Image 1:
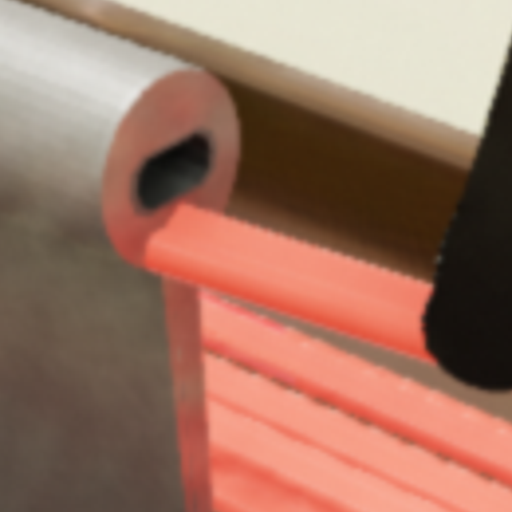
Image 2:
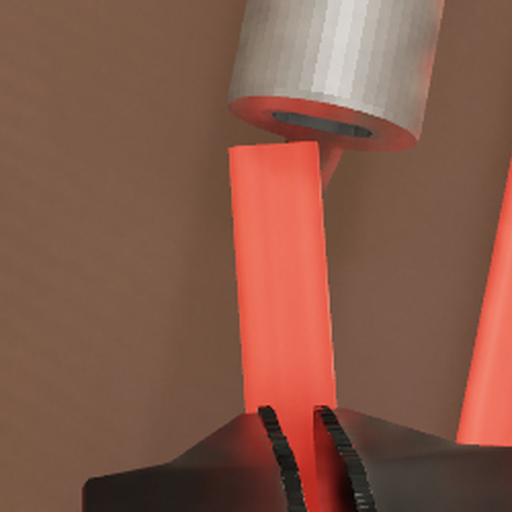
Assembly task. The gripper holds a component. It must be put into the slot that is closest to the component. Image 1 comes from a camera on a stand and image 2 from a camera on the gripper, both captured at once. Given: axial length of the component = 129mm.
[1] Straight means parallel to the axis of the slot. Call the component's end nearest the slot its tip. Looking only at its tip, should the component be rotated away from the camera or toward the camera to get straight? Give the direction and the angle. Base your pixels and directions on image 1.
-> Away from the camera, 16°
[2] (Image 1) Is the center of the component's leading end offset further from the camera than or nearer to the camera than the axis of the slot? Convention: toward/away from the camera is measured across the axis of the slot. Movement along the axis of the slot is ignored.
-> nearer
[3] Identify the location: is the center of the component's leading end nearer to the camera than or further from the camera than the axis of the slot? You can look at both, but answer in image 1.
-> nearer
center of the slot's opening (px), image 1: (174, 171)
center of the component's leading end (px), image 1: (166, 235)
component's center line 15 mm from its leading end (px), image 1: (374, 304)
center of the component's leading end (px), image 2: (273, 145)
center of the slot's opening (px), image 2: (322, 124)
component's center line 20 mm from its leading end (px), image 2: (292, 423)
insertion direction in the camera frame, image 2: [0.19, -0.92, 0.35]
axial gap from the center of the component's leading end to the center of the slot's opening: 2 mm
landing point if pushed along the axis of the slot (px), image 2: (277, 124)
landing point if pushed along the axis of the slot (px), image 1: (147, 228)
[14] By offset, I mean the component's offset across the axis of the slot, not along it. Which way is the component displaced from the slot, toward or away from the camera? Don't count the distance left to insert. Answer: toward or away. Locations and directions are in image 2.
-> away
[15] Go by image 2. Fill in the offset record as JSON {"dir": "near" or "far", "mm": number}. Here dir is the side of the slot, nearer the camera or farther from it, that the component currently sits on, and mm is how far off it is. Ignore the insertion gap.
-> {"dir": "far", "mm": 3}
